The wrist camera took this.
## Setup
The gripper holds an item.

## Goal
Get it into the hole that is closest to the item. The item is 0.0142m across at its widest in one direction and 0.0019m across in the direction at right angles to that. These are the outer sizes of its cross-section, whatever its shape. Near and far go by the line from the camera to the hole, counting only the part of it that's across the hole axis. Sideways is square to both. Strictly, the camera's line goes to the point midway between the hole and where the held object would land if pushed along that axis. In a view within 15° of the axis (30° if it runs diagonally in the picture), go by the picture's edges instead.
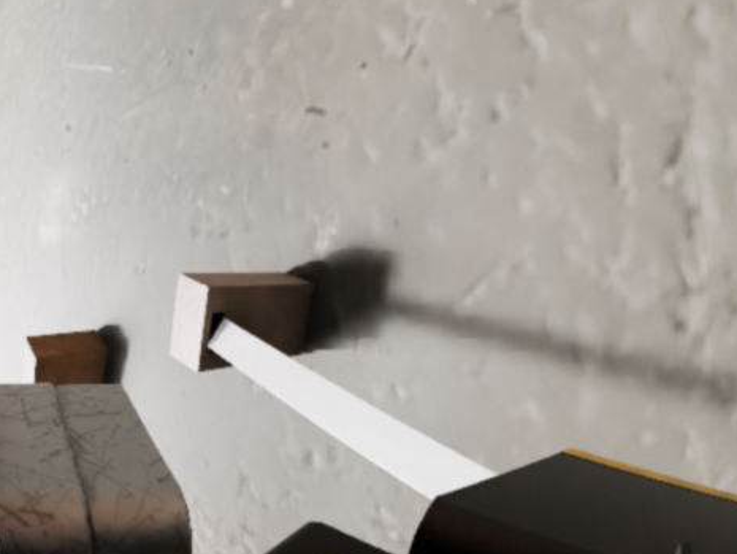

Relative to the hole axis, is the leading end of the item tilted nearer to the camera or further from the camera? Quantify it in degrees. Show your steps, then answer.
Leading end at [217, 332]
50 mm back along its center line: [281, 375]
If it were straight, that would be at [298, 376]
The difference has a component of 14.3 px nearer to the camera
At about 1.72 px/mm, that's 14.3 / 1.72 = 8.3 mm
Its rear end leans asin(8.3 / 50) = 10° that way, so its leading end points further from the camera
=> 10° further
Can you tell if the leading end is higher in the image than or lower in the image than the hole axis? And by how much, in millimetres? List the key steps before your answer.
Leading end at [217, 332], hole at [216, 333]
Gap along the axis ≈ 0.9 mm
Pushed straight in, it lands at [216, 332]
Its miss has a component of 1.4 px toward the top of the picture
Scale that way ≈ 2.33 px/mm
Offset = 1.4 / 2.33 = 0.6 mm
=> 0.6 mm higher
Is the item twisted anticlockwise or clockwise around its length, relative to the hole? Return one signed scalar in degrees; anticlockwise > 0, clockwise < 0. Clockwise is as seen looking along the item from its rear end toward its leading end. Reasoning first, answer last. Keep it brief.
Across its leading end, its midline runs from [208, 346] to [225, 318]
Matched to the hole, that would run from [215, 348] to [219, 316]
So it's rolled about 28° clockwise
=> -28
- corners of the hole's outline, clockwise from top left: [212, 312], [225, 311], [219, 353], [207, 355]
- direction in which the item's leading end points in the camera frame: [-0.68, -0.27, 0.68]
